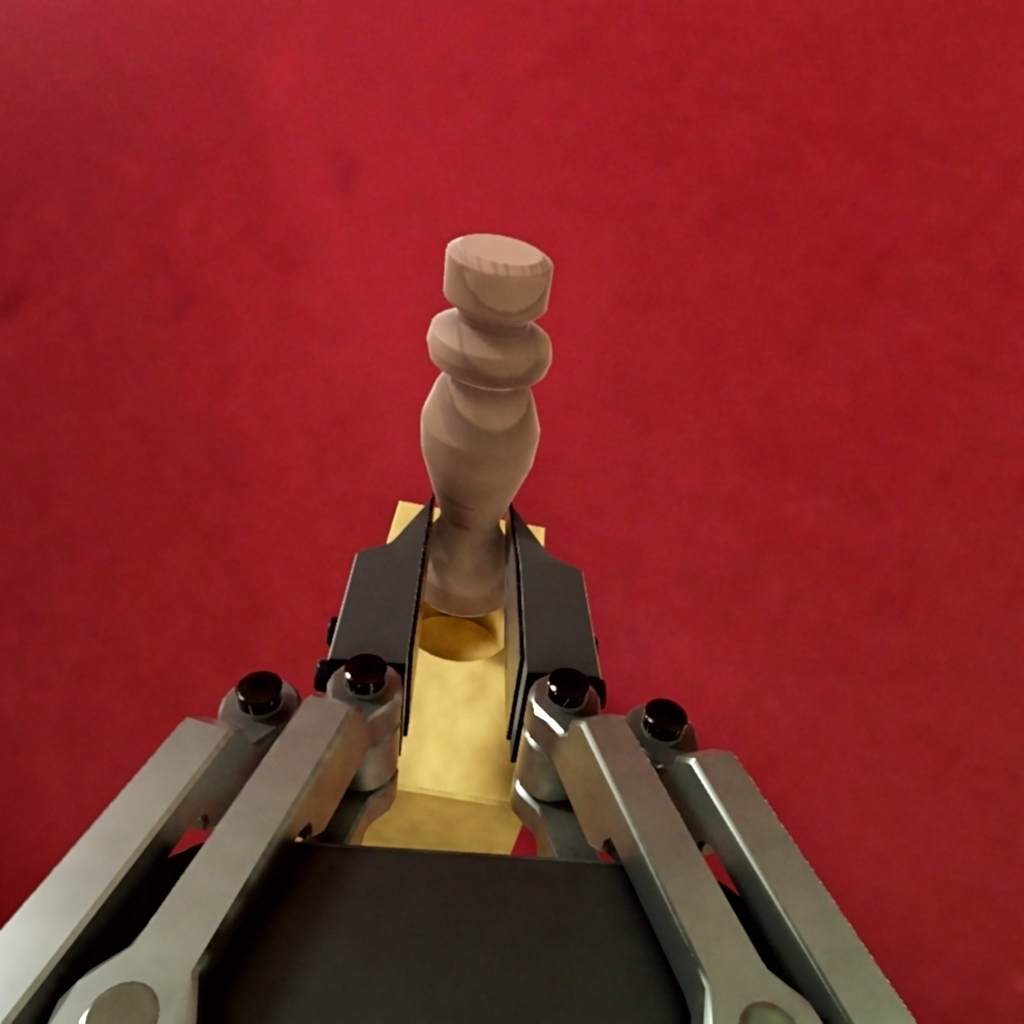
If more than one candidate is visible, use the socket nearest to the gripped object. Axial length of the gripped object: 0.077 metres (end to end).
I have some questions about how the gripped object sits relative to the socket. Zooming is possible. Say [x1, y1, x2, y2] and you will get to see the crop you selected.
[70, 180, 700, 810]
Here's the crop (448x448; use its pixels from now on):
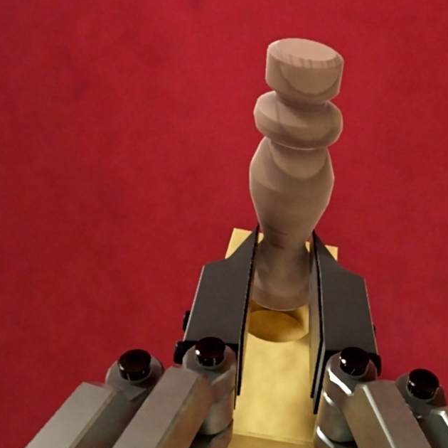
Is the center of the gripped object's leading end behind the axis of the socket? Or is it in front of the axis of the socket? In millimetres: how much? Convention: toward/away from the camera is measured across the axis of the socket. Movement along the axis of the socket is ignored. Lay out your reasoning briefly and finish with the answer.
Leading end at [278, 289], socket at [275, 312]
Gap along the axis ≈ 7.4 mm
Pushed straight in, it lands at [275, 304]
Its miss has a component of 7.9 px away from the viewer
Scale that way ≈ 2.33 px/mm
Offset = 7.9 / 2.33 = 3.4 mm
Answer: Behind, 3.4 mm
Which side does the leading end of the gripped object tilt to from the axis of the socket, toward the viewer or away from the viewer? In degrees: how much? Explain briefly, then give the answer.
If it were straight, the gripped object would be seen about 43° from end-on
It's seen about 44° from end-on
Its back end leans 44 - 43 = 1° away from the viewer, so its leading end points toward the viewer
Answer: Toward, 1 deg
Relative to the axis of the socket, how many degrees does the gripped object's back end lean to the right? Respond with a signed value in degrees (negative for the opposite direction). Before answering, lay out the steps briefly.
Leading end at [278, 289]
50 mm back along its center line: [302, 156]
If it were straight, that would be at [304, 158]
The difference has a component of 1.7 px to the left
At about 3.86 px/mm, that's 1.7 / 3.86 = 0.4 mm
Its back end leans asin(0.4 / 50) = 0° that way
Answer: 0
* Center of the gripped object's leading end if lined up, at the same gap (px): [278, 297]
